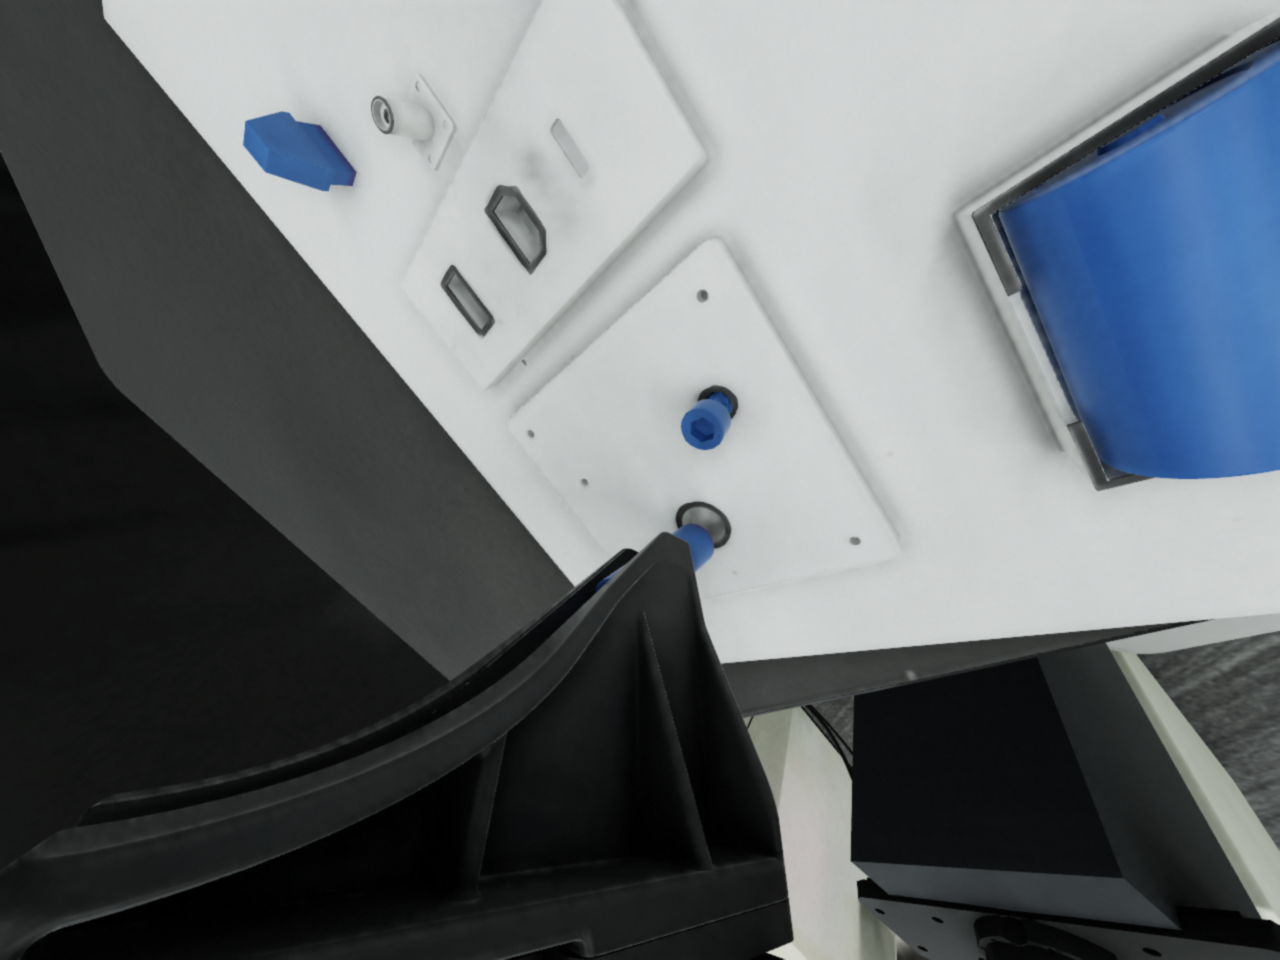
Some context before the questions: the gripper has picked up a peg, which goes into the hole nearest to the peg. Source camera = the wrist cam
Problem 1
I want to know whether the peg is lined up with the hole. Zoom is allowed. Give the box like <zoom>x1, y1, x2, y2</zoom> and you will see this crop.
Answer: <zoom>640, 470, 740, 570</zoom>
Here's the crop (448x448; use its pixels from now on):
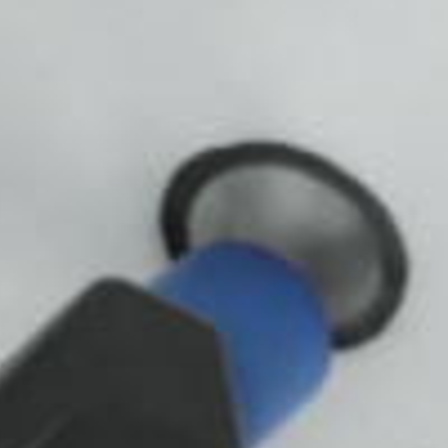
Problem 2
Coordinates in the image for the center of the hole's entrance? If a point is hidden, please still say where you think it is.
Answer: [282, 250]
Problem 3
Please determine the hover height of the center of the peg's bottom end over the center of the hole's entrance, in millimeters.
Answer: 5 mm
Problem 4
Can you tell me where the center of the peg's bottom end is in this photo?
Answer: [248, 327]
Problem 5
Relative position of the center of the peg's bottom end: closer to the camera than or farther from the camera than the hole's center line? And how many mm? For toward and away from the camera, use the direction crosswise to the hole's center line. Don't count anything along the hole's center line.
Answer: farther, 5 mm
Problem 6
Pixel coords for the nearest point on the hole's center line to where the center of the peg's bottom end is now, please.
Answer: [263, 286]
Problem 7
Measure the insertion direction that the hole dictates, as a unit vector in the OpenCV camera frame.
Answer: [0.42, -0.50, 0.76]
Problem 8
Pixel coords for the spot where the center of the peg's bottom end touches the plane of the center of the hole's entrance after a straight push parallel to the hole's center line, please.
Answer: [267, 290]
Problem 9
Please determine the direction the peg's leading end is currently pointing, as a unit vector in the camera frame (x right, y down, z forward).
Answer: [0.57, -0.23, 0.79]
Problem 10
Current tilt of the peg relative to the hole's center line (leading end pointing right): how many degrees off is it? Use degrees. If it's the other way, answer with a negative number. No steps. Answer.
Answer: 14
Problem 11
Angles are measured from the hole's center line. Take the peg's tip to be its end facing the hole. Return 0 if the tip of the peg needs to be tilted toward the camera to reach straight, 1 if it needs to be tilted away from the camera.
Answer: 0
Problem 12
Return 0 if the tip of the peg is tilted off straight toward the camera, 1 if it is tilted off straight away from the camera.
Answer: 1
